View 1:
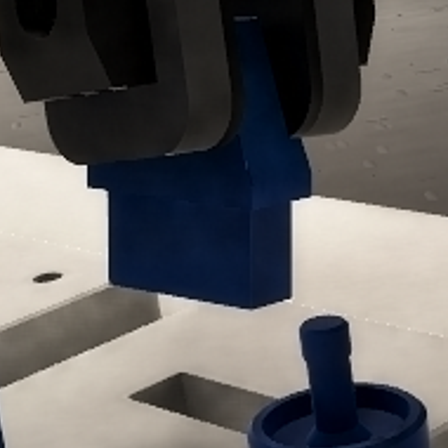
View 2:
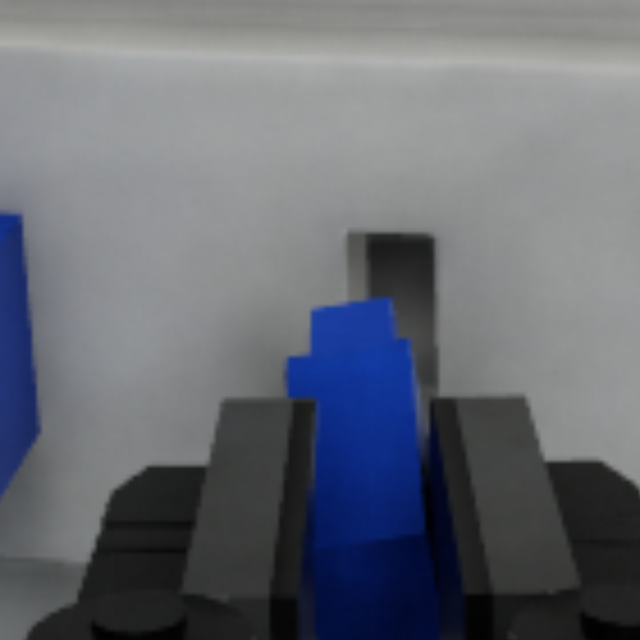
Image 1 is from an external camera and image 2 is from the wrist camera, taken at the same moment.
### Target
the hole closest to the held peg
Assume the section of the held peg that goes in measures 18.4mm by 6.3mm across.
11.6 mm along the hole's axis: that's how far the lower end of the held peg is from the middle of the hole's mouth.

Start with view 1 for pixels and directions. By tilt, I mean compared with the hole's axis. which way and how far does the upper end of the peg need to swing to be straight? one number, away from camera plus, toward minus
-5.5°

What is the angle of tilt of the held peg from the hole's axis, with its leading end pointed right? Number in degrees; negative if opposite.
-8.0

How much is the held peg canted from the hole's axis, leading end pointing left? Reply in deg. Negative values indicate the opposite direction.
8.0

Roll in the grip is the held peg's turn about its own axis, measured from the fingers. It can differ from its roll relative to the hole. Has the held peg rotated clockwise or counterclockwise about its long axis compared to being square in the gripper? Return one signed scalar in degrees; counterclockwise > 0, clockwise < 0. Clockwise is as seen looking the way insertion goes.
9.6

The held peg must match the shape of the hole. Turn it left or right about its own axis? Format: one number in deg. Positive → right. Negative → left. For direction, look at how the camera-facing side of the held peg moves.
-8.5

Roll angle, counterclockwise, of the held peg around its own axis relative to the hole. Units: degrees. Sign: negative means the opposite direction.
8.5
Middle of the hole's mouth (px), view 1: [216, 401]
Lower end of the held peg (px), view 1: [198, 291]
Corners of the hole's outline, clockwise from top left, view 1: [125, 396], [181, 370], [311, 407], [254, 436]
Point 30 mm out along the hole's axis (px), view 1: [171, 110]
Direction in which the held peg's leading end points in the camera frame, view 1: [0.00, 0.99, 0.15]
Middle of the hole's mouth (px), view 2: [392, 339]
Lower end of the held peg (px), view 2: [371, 405]
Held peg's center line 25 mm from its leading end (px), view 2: [374, 588]
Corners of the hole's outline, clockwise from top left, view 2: [344, 231], [435, 236], [438, 444], [350, 439]
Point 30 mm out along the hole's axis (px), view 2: [328, 533]
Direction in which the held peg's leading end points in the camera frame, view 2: [-0.03, -0.37, 0.93]
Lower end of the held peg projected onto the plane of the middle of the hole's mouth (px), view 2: [393, 337]
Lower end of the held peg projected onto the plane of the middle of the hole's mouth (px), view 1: [215, 401]
